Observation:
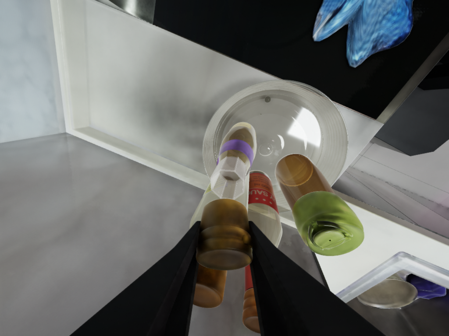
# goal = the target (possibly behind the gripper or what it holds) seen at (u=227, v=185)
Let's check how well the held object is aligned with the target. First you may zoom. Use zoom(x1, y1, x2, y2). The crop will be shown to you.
zoom(170, 140, 310, 280)
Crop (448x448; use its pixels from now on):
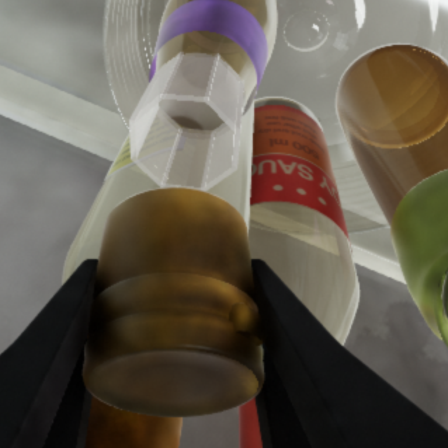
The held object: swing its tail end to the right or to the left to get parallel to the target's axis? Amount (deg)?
11° left
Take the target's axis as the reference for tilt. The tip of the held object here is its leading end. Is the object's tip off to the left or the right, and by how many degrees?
The left, 11°
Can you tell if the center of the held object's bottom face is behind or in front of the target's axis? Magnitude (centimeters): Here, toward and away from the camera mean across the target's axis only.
1.77 cm behind
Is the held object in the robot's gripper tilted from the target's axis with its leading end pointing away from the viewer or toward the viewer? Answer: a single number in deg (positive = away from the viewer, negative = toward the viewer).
-12
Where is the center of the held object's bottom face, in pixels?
(175, 232)
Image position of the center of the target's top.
(183, 145)
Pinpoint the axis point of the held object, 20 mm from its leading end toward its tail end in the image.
(174, 316)
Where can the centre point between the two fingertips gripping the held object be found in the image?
(173, 280)
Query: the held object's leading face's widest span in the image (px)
143
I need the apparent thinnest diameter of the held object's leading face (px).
86
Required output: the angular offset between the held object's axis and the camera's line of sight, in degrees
55
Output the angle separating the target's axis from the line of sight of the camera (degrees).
32
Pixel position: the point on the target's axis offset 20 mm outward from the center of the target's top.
(168, 194)
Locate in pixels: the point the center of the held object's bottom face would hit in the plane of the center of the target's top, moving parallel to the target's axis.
(182, 206)
